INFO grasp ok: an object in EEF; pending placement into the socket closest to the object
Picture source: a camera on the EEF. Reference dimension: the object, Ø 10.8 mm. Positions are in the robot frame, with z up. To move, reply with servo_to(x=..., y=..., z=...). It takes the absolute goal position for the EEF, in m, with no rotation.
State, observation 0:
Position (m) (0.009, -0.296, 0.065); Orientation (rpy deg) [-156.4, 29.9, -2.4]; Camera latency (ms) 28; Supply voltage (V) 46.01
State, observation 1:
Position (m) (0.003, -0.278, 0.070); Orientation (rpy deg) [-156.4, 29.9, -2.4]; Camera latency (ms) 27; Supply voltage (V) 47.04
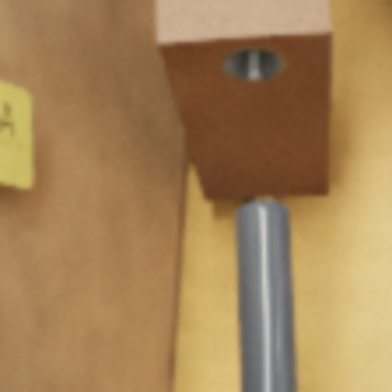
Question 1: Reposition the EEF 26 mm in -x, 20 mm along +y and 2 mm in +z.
servo_to(x=-0.023, y=-0.258, z=0.072)
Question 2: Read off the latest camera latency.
27 ms
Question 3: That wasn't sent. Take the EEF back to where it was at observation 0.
servo_to(x=0.009, y=-0.296, z=0.065)
